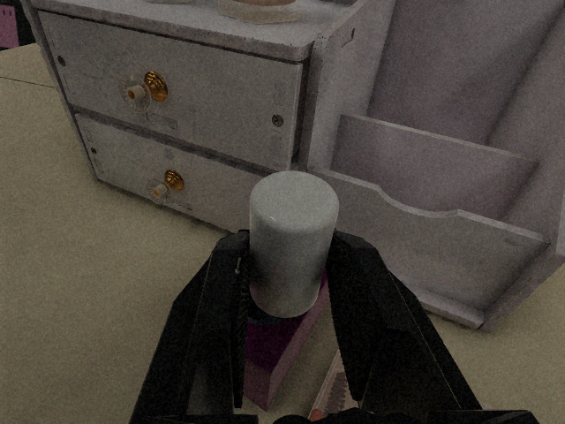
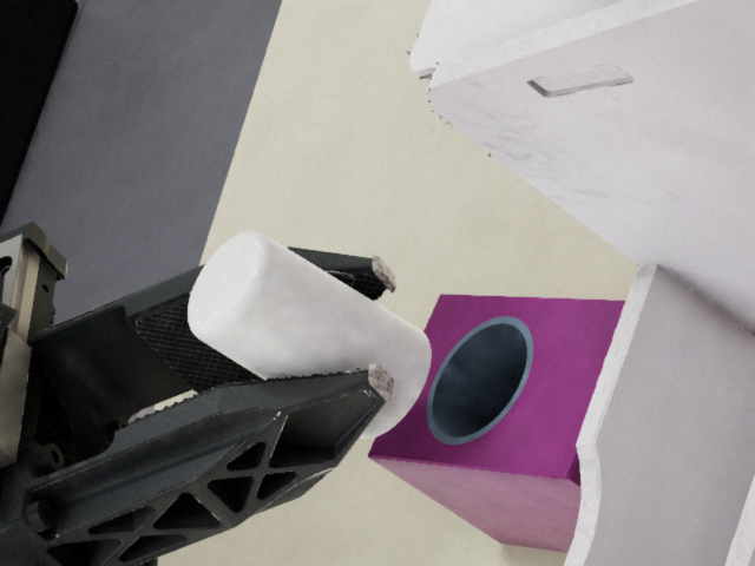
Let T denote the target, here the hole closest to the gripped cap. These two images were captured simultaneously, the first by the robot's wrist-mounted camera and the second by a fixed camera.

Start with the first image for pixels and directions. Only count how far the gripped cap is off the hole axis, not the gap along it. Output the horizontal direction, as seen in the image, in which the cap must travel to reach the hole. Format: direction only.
left
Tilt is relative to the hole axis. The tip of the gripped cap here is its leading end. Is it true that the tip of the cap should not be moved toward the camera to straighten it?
No
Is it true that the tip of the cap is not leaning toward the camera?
Yes
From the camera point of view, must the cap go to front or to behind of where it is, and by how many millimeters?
To behind, 7.9 mm
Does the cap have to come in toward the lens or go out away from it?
out
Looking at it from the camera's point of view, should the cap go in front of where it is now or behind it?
behind
